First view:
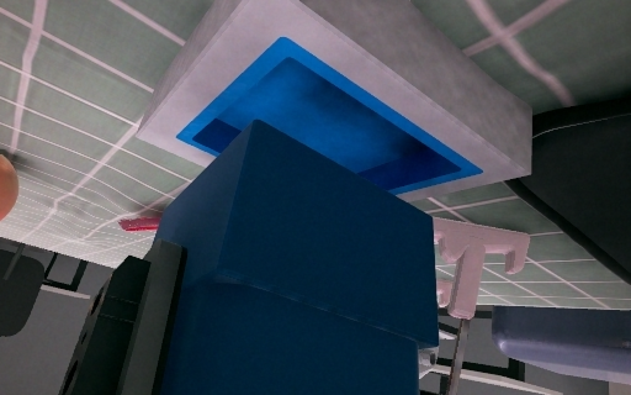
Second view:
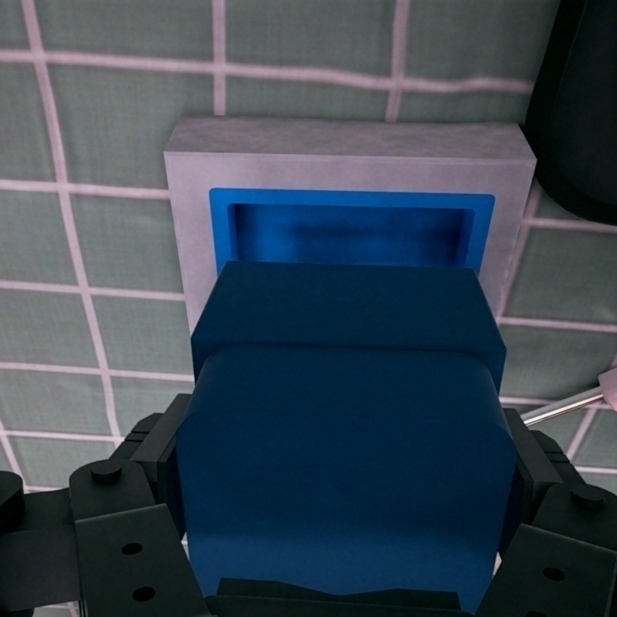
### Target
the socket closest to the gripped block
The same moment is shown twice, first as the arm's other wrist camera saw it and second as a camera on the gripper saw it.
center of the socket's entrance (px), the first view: (317, 153)
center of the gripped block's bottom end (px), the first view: (291, 213)
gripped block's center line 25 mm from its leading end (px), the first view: (279, 288)
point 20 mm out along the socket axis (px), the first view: (304, 210)
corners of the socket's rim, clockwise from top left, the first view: (190, 139), (288, 55), (463, 170), (332, 205)
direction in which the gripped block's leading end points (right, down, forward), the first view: [0.11, -0.84, 0.52]
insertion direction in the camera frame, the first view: [0.20, -0.91, 0.36]
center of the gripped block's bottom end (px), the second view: (344, 369)
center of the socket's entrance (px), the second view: (345, 303)
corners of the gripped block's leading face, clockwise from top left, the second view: (223, 259), (476, 267), (448, 464), (235, 454)
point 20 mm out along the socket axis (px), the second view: (346, 350)
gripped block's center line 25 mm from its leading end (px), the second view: (343, 427)
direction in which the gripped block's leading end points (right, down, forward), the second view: [0.07, -0.46, 0.88]
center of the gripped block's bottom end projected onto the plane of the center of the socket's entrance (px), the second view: (343, 322)
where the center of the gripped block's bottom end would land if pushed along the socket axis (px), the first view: (304, 159)
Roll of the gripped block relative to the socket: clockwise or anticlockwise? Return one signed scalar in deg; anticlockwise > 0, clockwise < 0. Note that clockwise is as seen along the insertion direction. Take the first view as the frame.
1
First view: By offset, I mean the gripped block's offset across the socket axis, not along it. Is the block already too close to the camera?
No
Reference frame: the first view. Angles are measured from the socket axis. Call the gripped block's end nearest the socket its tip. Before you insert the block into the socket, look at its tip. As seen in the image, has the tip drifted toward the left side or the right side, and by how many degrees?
The left side, 4 degrees
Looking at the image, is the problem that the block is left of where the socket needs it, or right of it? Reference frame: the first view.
It's left of it.
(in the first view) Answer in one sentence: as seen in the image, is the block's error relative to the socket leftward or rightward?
Its error is leftward.
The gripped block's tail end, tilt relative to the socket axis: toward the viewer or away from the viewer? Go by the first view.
toward
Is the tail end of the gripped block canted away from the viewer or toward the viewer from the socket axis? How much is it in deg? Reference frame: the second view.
12° toward
